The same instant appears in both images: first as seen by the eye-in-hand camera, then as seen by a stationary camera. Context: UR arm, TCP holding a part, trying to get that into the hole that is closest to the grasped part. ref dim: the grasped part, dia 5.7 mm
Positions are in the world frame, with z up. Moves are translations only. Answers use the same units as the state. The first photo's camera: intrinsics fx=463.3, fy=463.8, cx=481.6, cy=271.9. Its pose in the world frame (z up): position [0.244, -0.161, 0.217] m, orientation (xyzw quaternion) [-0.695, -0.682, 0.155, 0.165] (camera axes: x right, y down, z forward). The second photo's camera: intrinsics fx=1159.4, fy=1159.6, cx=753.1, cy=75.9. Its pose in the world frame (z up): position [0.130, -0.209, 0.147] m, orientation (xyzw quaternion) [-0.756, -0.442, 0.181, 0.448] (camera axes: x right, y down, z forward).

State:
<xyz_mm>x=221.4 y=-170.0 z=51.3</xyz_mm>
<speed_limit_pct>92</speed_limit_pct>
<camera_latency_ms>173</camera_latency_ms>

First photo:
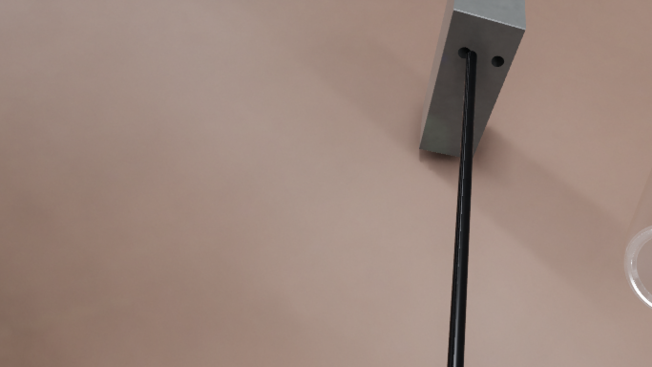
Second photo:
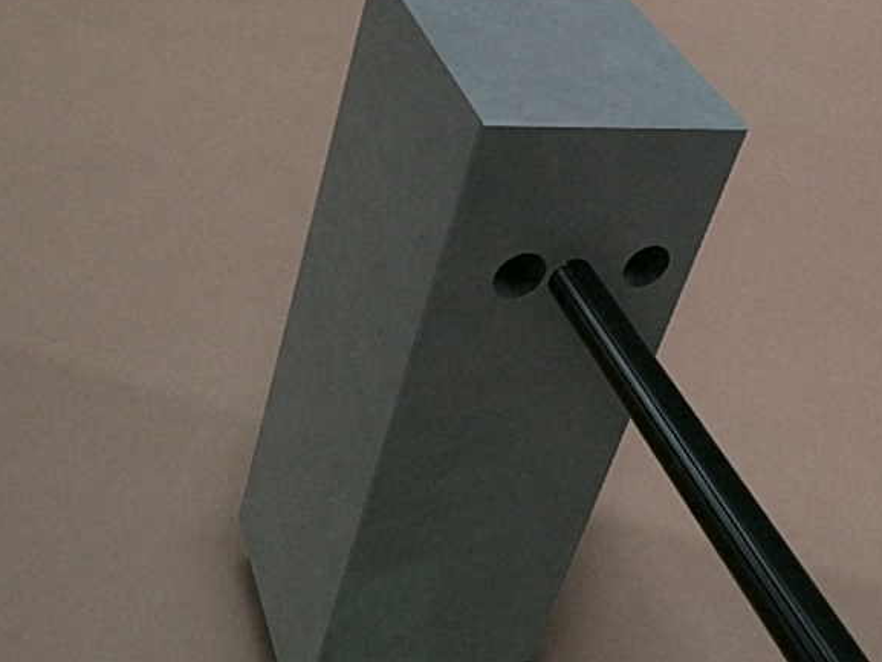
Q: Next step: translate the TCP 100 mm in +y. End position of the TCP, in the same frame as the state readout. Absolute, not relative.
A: x=221.4 y=-70.0 z=51.3
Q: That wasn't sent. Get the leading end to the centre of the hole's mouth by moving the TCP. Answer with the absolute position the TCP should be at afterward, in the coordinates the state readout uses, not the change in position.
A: x=215.2 y=-173.7 z=48.1
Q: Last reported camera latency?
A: 173 ms
